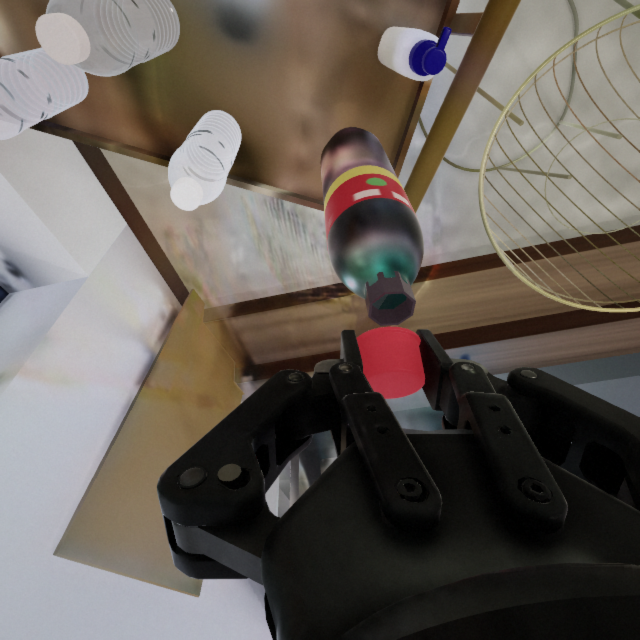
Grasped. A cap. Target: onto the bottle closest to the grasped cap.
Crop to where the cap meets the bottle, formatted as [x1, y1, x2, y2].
[290, 250, 460, 420]
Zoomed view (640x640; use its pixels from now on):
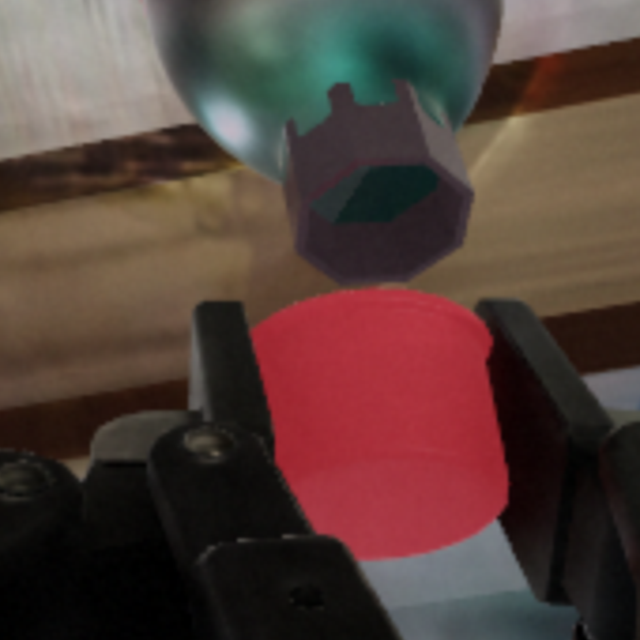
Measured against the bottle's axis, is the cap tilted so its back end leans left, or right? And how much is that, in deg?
5° left
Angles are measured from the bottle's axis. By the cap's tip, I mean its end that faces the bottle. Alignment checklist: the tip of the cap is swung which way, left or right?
right
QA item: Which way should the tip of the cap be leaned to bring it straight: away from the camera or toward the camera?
The tip should be leaned 8° away from the camera.
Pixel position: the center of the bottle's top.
(382, 224)
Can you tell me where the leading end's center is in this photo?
(360, 361)
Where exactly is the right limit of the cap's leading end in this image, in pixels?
(494, 340)
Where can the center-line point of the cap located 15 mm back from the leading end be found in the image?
(374, 467)
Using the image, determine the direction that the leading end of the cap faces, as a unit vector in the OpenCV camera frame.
[0.01, -0.80, 0.60]
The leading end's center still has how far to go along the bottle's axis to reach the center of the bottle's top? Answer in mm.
26 mm
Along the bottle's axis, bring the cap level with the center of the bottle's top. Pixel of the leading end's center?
(328, 226)
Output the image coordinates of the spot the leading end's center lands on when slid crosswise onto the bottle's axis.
(421, 358)
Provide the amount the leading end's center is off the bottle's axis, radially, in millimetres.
8
